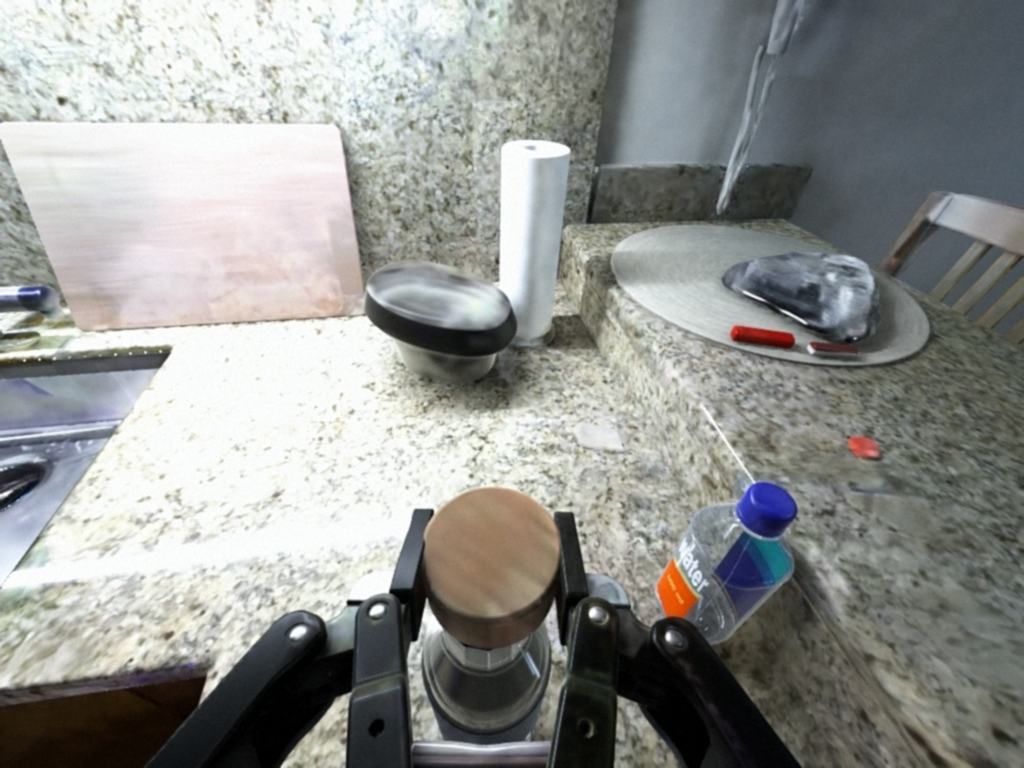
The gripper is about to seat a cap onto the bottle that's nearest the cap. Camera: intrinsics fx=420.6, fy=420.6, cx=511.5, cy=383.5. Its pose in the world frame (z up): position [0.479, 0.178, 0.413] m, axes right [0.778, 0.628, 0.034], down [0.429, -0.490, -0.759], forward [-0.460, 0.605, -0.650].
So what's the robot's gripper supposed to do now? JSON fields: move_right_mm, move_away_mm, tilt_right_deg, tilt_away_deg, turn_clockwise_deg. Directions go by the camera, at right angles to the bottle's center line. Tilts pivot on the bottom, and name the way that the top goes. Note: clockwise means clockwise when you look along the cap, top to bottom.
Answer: {"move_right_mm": -2.4, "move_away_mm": 5.6, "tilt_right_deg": 0, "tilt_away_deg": 1, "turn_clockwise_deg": 0}
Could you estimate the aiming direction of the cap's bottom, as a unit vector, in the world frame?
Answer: [0.00, 0.01, -1.00]
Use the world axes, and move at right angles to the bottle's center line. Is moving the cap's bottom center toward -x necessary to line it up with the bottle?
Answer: Yes
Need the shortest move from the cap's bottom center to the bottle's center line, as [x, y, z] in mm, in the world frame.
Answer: [-5.5, 2.5, 0.0]
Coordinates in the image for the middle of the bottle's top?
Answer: (485,600)
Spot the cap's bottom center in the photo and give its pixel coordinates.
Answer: (491,576)
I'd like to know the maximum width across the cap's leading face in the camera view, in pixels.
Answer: 132 px
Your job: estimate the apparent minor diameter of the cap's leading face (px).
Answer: 128 px
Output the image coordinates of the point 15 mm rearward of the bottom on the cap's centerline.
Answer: (491,556)
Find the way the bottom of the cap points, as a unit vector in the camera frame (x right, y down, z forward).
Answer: [-0.03, 0.75, 0.66]
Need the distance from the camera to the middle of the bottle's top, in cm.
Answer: 20.0 cm
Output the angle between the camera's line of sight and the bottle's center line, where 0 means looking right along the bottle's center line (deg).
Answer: 22 degrees
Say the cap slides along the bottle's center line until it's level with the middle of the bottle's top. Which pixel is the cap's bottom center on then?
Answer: (491,614)
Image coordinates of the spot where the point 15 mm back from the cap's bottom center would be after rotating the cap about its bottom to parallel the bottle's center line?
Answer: (491,556)
